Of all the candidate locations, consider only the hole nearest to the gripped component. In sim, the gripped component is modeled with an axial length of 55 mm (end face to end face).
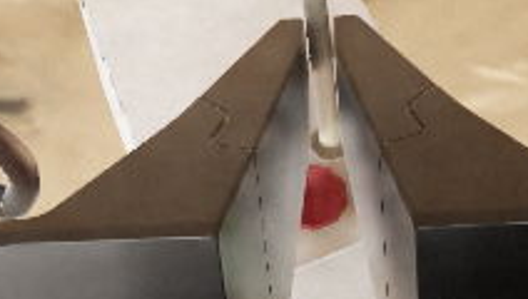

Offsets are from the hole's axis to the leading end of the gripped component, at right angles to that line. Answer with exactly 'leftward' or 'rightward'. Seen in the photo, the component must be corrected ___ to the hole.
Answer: leftward
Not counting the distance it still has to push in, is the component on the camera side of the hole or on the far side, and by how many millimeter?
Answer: On the far side, 1.5 mm.
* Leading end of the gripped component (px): (331, 148)
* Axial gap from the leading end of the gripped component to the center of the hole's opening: 11.1 mm
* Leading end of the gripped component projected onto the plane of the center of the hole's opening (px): (335, 186)
